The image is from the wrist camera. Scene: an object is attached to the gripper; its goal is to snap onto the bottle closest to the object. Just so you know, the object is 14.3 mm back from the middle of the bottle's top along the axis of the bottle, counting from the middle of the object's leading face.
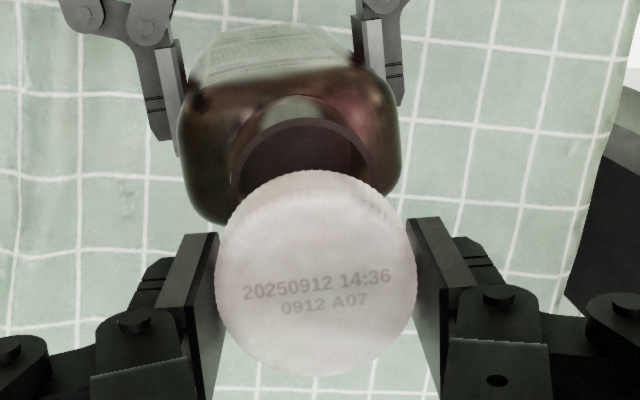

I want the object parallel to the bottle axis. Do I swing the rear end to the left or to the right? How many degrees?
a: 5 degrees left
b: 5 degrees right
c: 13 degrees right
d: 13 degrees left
b
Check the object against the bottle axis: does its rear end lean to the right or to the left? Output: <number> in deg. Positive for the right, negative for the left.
-5
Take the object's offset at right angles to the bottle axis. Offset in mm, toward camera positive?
-11.1 mm
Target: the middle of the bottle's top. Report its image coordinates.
(305, 190)
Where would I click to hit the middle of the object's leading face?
(314, 260)
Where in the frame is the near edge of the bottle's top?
(284, 119)
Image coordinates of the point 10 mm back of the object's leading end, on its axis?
(315, 279)
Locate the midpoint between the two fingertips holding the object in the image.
(315, 276)
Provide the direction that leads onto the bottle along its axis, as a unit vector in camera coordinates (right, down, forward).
[-0.12, -0.33, 0.93]
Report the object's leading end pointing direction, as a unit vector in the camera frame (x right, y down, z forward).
[-0.03, -0.32, 0.95]
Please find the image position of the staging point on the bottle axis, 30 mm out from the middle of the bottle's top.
(321, 240)
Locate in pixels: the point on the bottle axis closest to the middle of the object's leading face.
(311, 211)
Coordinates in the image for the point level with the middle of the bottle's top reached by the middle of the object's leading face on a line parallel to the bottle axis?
(307, 235)
